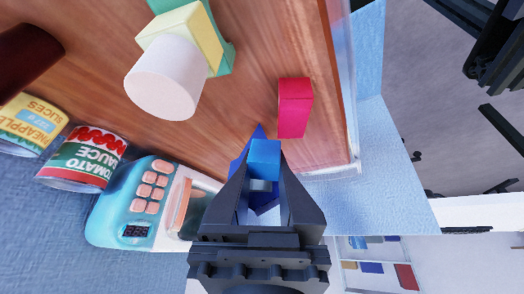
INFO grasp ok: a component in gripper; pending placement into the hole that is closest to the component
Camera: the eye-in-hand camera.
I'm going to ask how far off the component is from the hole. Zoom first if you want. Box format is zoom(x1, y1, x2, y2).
zoom(220, 120, 320, 220)
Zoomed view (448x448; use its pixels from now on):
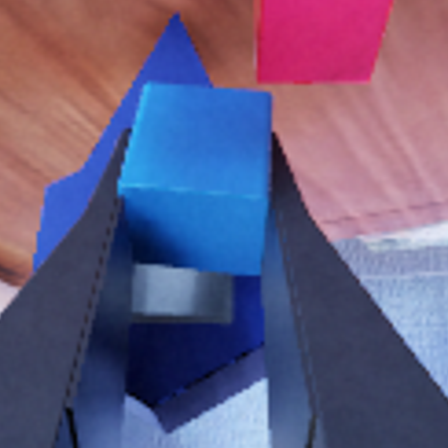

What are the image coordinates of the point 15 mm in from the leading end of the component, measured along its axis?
[201, 177]

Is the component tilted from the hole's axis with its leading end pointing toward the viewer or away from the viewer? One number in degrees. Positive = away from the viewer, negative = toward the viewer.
-9

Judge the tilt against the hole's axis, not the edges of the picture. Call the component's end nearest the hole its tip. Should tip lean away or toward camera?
away

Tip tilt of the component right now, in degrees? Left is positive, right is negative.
+5°

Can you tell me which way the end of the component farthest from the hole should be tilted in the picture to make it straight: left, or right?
Left

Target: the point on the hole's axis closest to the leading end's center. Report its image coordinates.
[156, 236]

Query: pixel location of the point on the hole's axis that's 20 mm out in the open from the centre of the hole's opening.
[150, 216]

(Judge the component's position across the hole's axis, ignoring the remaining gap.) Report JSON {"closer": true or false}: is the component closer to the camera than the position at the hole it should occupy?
{"closer": false}

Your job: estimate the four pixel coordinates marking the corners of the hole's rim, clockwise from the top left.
[103, 195], [225, 194], [223, 314], [90, 312]

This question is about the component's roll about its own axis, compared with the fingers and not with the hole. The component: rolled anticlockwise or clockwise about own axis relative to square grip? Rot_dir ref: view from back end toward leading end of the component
Clockwise

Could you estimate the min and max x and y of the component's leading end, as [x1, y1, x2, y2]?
[128, 164, 268, 277]

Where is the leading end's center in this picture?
[201, 217]

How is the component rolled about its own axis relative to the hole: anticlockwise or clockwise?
Clockwise

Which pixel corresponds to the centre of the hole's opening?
[160, 251]

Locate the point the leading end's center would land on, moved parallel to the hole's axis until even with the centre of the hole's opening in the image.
[204, 232]

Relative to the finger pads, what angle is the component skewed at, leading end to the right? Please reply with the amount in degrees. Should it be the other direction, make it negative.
1
